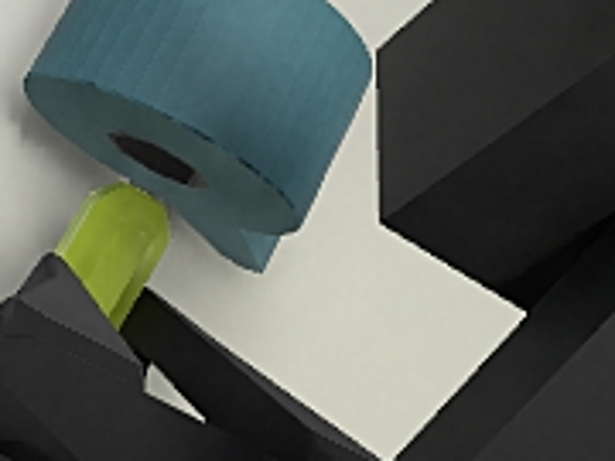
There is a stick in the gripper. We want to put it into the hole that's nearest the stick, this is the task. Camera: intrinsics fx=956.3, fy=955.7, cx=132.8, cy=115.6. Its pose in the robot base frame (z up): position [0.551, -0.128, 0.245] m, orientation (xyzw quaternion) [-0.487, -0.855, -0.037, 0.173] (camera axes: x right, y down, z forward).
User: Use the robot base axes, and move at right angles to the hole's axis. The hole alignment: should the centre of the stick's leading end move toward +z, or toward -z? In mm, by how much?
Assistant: 3.5 mm -z
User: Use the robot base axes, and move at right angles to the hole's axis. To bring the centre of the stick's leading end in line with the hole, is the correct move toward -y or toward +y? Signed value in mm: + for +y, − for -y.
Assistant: 0.3
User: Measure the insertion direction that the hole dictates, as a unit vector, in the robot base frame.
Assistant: [-1.00, 0.00, 0.00]
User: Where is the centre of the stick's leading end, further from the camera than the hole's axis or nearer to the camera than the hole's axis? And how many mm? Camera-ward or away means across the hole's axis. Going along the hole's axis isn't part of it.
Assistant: Hard to tell from this view: somewhere between 14.0 mm nearer and 0.0 mm. I'd look again from closer, or from another side.
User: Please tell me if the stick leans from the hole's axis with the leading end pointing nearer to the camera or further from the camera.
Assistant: nearer
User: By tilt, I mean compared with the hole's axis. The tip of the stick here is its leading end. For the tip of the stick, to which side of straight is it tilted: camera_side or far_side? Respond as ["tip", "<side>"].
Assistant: ["tip", "camera_side"]
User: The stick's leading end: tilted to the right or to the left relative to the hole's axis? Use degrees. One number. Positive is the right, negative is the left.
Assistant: 2
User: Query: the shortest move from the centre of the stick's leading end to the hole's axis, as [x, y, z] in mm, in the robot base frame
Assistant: [0.0, 0.3, -3.5]
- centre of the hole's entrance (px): (157, 160)
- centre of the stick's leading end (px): (143, 193)
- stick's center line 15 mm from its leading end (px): (106, 256)
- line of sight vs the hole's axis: 77°
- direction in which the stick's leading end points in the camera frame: [0.51, -0.86, 0.01]
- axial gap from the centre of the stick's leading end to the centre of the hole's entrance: 8.3 mm
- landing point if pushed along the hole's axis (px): (162, 158)
